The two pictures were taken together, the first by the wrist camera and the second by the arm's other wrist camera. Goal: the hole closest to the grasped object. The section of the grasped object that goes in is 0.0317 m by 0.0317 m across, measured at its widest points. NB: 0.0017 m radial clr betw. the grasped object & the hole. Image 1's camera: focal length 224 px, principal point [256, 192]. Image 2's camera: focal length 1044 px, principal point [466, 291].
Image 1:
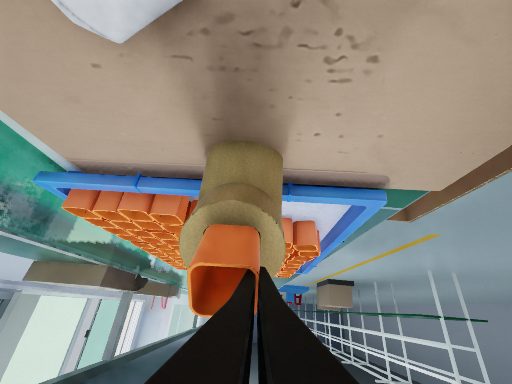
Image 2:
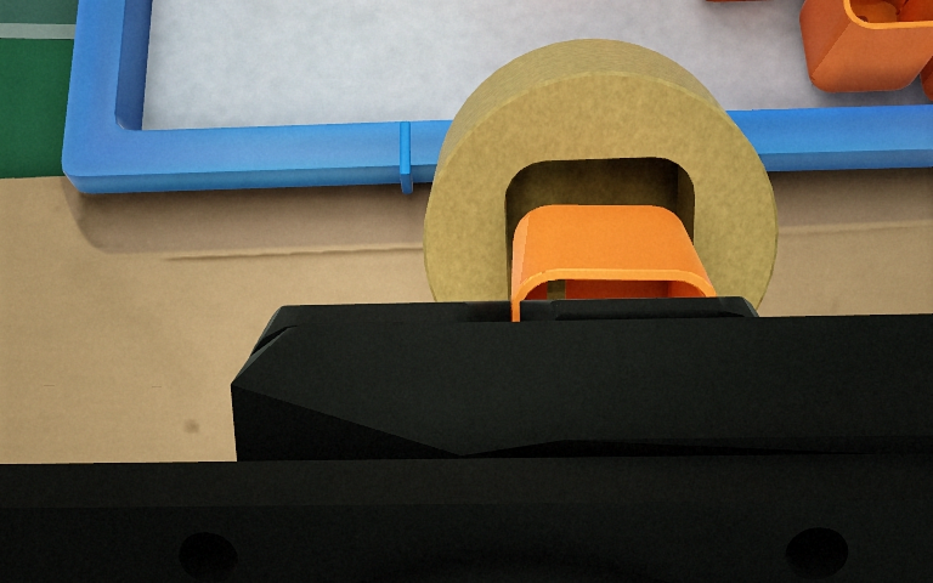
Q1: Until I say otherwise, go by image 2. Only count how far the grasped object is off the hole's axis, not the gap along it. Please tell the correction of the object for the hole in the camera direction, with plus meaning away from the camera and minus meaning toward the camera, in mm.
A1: -4.9 mm
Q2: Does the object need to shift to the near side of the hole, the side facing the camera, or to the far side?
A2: near
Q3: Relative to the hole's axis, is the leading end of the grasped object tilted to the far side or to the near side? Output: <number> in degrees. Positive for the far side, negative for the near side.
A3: 1.0
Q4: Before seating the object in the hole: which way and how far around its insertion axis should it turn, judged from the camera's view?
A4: counterclockwise 2.2°
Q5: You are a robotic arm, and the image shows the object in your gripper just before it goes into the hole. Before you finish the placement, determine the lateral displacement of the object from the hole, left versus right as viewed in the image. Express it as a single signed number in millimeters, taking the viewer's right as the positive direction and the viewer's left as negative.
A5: -1.6 mm
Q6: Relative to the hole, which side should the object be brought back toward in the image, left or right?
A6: Right
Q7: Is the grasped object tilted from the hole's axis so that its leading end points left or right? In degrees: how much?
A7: Right, 0.2°
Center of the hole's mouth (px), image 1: [232, 250]
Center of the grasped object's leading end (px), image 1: [232, 247]
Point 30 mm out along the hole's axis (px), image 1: [224, 285]
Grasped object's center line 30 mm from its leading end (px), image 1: [224, 284]
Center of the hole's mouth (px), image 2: [599, 248]
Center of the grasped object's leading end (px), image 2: [597, 282]
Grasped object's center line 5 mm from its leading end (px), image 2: [599, 292]
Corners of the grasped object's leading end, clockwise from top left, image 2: [514, 202], [687, 203], [675, 358], [513, 356]
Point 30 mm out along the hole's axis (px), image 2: [613, 314]
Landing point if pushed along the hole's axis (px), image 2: [595, 274]
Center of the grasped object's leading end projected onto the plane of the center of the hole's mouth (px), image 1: [233, 243]
